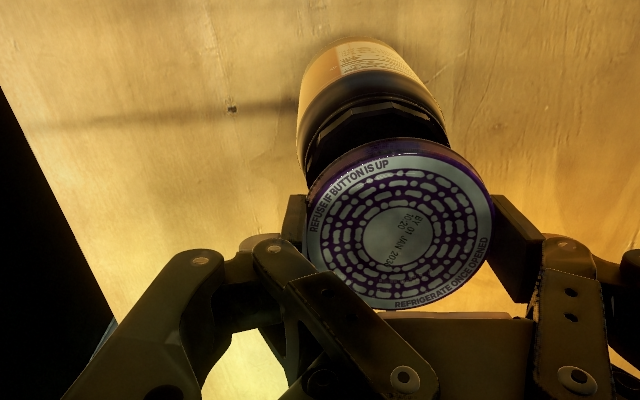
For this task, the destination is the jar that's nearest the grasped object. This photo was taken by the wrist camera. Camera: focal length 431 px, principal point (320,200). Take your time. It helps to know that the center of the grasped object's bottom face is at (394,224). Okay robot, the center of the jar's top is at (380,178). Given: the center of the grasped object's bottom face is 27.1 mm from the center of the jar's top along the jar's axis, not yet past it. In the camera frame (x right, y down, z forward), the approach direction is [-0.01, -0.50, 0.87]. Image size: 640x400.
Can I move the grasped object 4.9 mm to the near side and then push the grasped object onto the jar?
Yes. It's already straight, so go ahead.
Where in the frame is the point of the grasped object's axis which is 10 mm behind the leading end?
(398,240)
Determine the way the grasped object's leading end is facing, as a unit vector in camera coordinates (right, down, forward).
[0.00, -0.49, 0.87]
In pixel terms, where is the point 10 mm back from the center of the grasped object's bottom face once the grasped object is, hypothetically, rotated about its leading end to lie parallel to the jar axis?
(399,240)
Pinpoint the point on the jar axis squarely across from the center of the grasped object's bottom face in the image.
(390,213)
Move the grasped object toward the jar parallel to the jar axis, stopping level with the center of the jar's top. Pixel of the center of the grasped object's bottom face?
(383,188)
